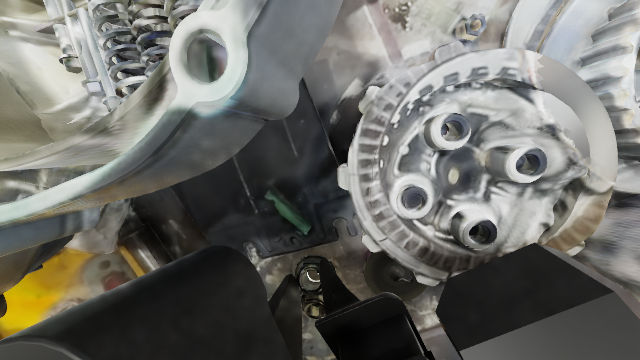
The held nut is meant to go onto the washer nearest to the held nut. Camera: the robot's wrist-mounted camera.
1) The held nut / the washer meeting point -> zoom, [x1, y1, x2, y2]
[270, 220, 370, 320]
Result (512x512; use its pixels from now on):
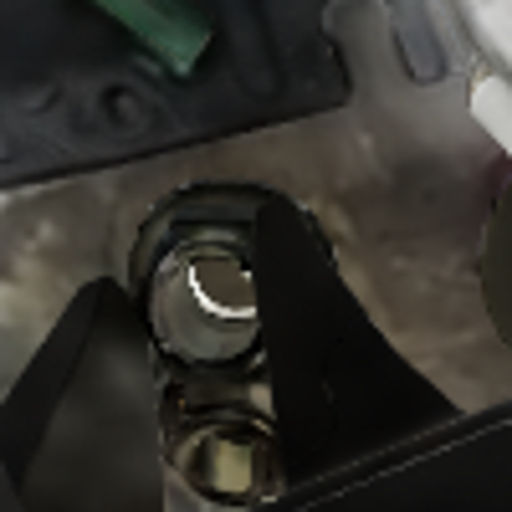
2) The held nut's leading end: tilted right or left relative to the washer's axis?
right
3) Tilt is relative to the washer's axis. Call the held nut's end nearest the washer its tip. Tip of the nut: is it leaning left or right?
Right.
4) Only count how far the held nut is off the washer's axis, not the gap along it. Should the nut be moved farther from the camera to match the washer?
Yes
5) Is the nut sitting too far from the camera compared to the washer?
No
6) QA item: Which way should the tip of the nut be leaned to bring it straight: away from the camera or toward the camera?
The tip should be leaned 15° toward the camera.
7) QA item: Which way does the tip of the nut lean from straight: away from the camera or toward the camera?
The tip leans 15° away from the camera.
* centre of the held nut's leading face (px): (227, 285)
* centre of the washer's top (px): (232, 281)
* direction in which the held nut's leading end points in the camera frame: [0.16, 0.09, 0.98]
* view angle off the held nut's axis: 20°
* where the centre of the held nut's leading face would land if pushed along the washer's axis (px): (234, 258)
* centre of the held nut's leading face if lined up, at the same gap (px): (225, 309)
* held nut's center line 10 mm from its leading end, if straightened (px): (215, 332)
